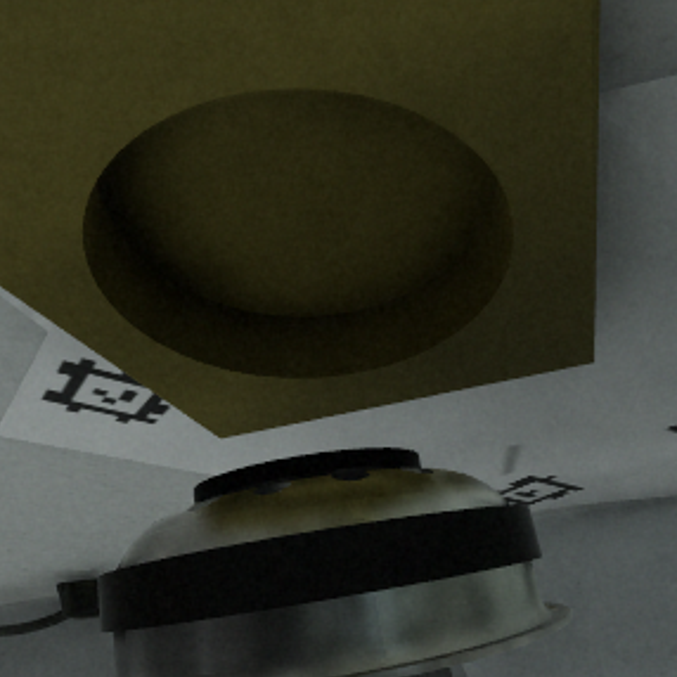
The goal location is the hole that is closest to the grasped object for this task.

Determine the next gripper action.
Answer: Tilt the grasped object's rear end 7.2 degrees left and 11.2 degrees toward the camera, pivoting on its leading end. Move the grasped object 8 mm toward the camera. Then push it straight in.
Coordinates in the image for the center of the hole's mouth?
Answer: [303, 277]
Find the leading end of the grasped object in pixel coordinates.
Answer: [307, 475]
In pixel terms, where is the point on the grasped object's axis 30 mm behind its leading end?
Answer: [333, 639]
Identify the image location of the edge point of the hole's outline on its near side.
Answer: [298, 88]
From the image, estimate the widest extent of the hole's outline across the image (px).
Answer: 430 px
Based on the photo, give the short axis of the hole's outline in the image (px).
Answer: 288 px
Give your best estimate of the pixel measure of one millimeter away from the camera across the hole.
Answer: 3.2
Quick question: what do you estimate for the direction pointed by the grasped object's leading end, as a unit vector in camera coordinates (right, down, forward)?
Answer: [-0.16, -0.97, 0.17]
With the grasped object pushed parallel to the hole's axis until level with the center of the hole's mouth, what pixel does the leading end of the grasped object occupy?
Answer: [303, 301]
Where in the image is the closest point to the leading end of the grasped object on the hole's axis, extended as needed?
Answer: [309, 460]
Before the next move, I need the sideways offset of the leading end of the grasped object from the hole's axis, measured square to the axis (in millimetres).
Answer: 8 mm
